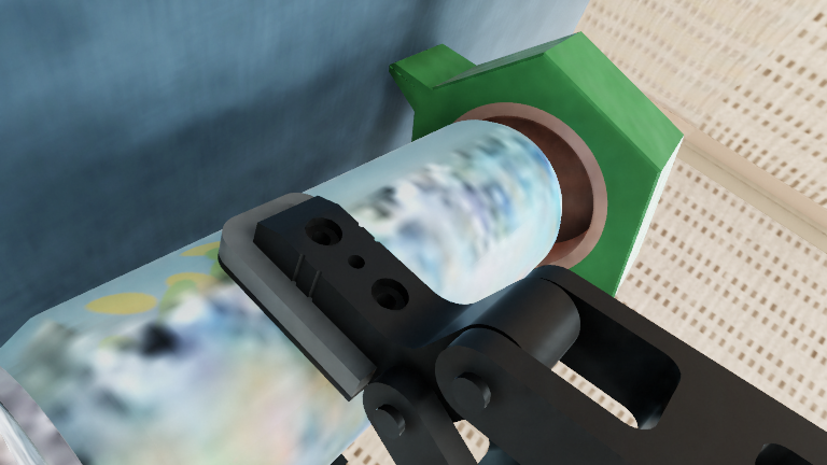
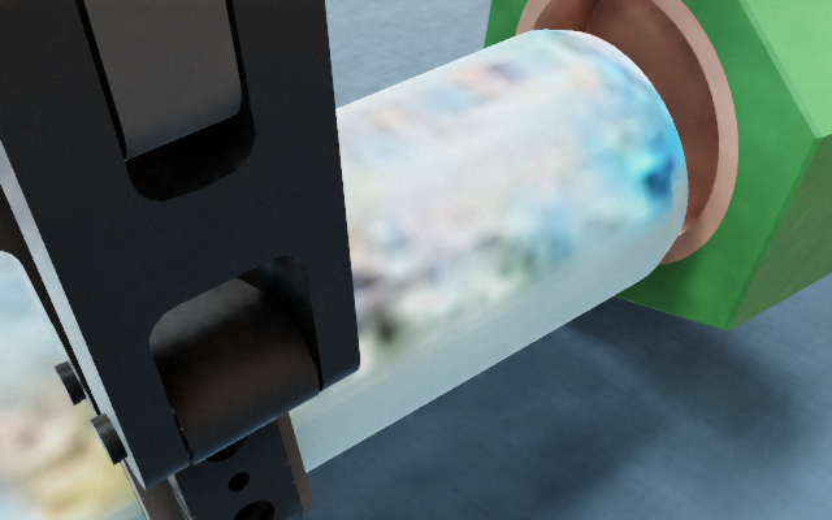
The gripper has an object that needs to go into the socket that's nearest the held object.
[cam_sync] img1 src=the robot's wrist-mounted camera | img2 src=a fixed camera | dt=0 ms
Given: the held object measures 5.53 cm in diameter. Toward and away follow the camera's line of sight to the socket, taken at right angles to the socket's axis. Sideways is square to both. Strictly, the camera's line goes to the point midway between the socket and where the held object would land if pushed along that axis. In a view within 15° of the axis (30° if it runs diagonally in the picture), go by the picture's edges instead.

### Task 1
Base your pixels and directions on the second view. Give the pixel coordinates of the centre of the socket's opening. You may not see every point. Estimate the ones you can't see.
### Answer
(610, 118)

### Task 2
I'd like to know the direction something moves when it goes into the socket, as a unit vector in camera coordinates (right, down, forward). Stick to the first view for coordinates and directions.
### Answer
[0.53, -0.44, 0.72]

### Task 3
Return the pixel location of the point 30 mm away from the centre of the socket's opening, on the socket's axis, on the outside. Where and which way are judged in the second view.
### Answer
(497, 161)

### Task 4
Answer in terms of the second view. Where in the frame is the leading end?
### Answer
(596, 149)

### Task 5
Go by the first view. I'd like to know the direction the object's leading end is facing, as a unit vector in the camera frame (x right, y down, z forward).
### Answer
[0.59, -0.38, 0.71]

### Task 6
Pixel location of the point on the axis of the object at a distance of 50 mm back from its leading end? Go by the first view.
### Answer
(405, 253)

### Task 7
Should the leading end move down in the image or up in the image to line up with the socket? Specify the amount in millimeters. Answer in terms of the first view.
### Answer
down, 4.8 mm

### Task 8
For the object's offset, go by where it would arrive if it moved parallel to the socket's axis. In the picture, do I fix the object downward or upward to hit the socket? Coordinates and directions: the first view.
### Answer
Fix it downward in the picture.

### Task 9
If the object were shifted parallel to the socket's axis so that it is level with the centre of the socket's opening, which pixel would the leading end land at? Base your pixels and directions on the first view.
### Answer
(498, 188)

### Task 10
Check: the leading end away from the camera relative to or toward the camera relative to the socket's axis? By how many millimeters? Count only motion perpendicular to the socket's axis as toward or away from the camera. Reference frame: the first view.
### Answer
away, 2.5 mm

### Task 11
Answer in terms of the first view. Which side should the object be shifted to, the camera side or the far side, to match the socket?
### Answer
The camera side, 2.5 mm.

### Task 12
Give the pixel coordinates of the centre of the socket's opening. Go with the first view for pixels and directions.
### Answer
(512, 194)

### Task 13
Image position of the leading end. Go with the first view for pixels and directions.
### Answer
(492, 194)

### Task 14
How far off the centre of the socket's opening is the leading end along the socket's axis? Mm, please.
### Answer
4.8 mm

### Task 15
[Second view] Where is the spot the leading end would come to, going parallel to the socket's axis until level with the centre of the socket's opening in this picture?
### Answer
(613, 143)

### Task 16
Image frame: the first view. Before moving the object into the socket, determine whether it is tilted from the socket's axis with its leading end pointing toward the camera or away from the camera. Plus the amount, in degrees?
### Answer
toward, 1°

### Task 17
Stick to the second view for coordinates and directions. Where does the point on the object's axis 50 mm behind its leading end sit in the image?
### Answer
(396, 247)

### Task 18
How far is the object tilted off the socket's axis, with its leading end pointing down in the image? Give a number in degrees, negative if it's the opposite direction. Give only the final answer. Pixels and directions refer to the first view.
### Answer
5

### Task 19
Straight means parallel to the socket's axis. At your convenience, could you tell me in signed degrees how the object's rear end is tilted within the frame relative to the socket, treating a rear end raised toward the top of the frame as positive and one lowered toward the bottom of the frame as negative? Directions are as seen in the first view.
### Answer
+5°

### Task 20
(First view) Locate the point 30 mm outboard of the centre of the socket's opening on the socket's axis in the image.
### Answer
(472, 232)
